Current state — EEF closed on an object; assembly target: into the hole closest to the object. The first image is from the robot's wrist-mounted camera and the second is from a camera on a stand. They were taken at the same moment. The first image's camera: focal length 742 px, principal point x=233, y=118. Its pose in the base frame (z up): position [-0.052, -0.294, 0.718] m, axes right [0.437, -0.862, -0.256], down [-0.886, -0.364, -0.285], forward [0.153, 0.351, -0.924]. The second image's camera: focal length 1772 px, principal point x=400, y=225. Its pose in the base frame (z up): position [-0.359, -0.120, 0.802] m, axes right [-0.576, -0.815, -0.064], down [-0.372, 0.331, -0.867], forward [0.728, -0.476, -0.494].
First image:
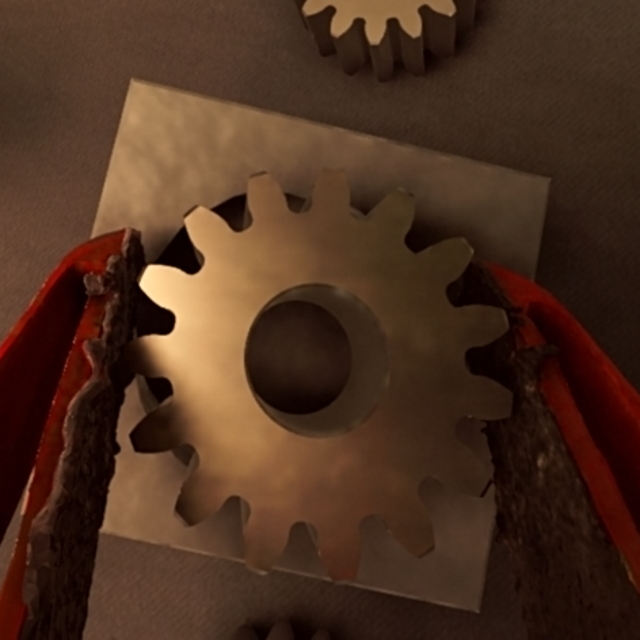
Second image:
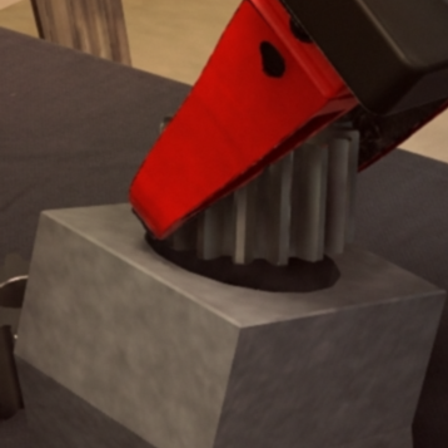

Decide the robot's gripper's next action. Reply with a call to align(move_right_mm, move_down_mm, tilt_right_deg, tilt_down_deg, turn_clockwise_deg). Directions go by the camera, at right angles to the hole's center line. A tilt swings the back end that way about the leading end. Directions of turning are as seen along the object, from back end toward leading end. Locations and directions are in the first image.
align(-1.3, -1.5, 4, 10, 0)
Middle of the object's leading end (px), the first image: x=297, y=356
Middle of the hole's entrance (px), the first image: x=283, y=340
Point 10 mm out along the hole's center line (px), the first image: x=294, y=353
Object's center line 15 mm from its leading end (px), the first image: x=308, y=357
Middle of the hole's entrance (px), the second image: x=243, y=253
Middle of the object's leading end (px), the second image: x=256, y=236
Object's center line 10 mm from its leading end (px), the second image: x=257, y=192
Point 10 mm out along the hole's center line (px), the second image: x=253, y=210
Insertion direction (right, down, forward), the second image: [-0.24, 0.93, 0.29]
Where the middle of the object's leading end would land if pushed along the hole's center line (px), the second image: x=251, y=254
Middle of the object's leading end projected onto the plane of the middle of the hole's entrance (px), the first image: x=292, y=350
